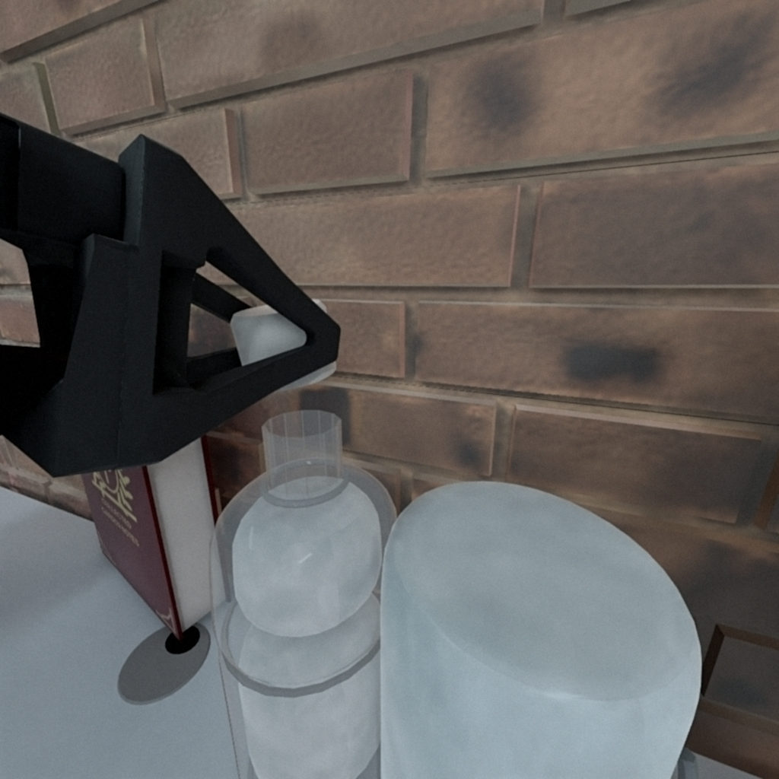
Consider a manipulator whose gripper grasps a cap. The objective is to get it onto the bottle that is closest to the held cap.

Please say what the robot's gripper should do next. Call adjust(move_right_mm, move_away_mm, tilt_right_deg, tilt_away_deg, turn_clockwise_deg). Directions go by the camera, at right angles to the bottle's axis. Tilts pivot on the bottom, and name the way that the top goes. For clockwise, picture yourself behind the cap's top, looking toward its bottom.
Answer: adjust(2.3, -11.4, 9, 5, 0)
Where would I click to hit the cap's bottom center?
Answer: [293, 374]
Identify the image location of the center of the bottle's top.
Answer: [302, 422]
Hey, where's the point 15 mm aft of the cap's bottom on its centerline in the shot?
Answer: [285, 341]
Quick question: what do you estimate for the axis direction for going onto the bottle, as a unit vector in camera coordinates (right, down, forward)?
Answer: [-0.01, 0.96, 0.28]
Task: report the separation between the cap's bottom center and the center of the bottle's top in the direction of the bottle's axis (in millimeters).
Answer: 18.4 mm
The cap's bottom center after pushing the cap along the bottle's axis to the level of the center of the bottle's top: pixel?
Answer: [296, 414]
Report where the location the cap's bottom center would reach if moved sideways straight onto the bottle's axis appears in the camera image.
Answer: [299, 380]
